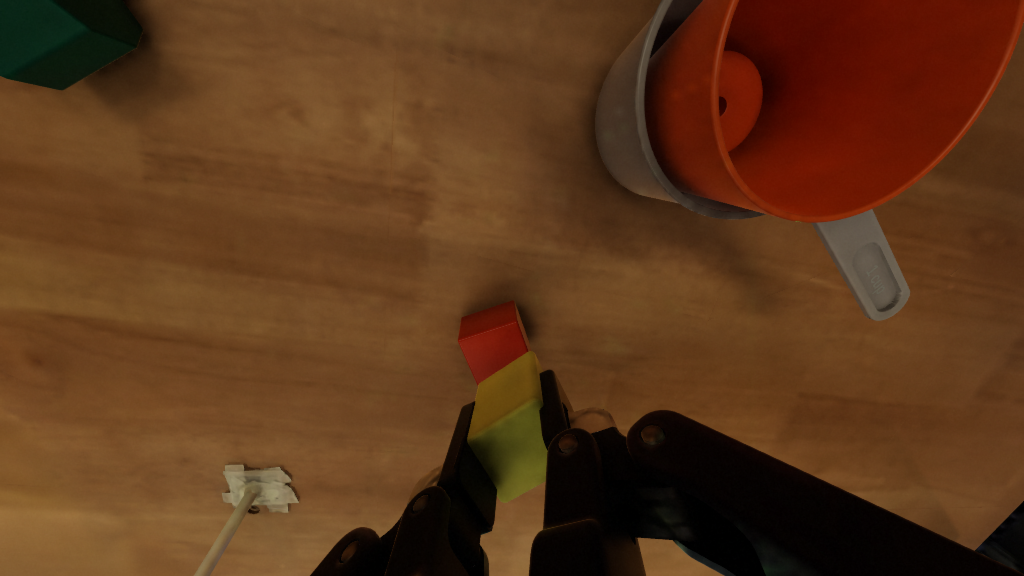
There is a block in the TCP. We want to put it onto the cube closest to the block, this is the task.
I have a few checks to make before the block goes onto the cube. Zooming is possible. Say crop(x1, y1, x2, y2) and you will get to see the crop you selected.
crop(370, 320, 610, 560)
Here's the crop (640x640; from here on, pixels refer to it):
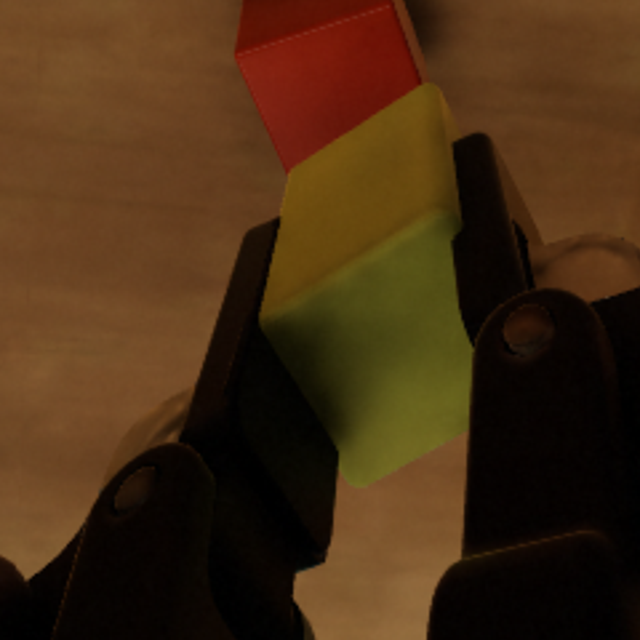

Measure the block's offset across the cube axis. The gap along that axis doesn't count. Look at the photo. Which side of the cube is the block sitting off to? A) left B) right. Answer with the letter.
B

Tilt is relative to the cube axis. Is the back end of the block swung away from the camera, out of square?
No

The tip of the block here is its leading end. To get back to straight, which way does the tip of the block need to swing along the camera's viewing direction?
Toward the camera

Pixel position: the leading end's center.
x=397, y=194

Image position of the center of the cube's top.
x=339, y=97

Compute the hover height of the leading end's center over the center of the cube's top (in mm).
30.8

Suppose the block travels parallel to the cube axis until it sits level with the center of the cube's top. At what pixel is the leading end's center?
x=381, y=92
